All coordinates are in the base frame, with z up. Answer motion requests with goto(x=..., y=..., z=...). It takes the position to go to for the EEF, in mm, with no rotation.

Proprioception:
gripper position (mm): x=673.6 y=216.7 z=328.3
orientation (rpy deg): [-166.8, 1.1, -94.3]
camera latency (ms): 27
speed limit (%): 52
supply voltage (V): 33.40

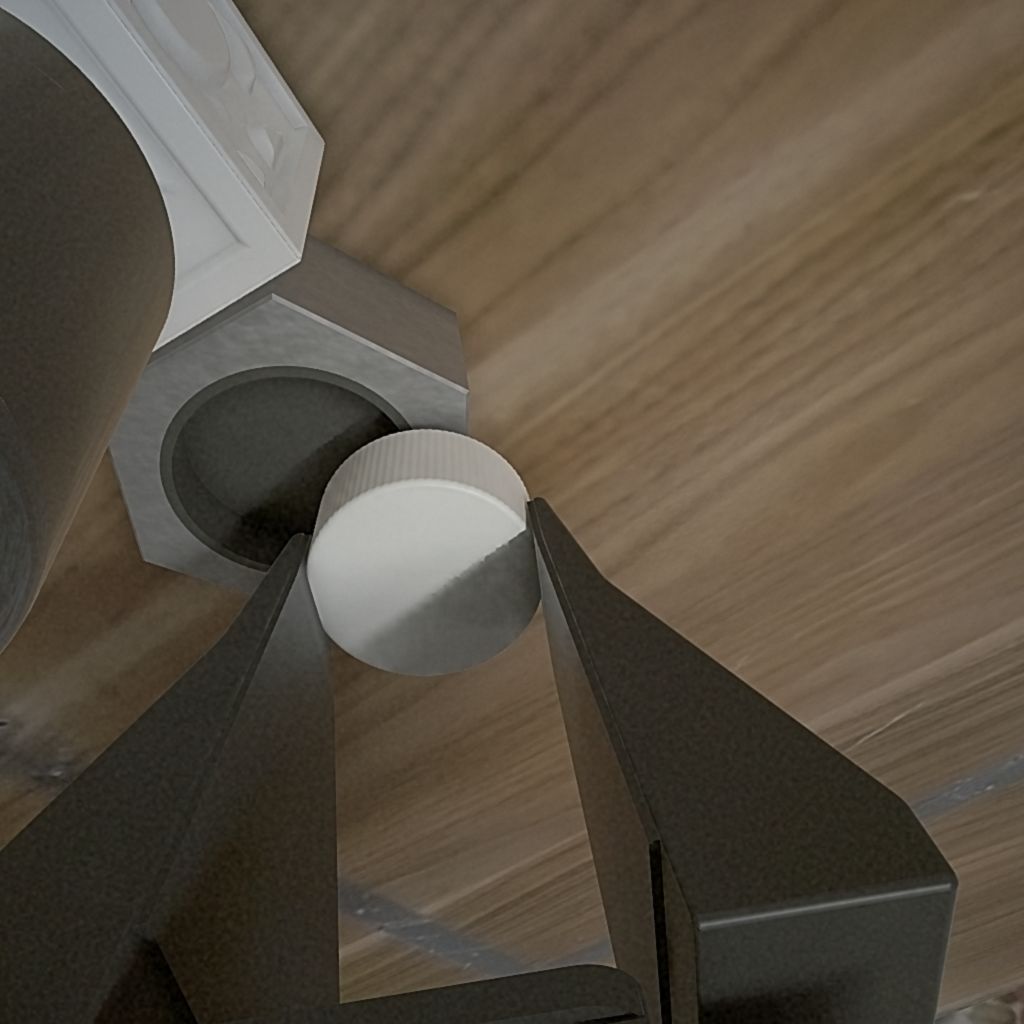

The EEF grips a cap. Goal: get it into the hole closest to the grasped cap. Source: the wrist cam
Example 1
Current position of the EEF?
x=673.6 y=216.7 z=328.3
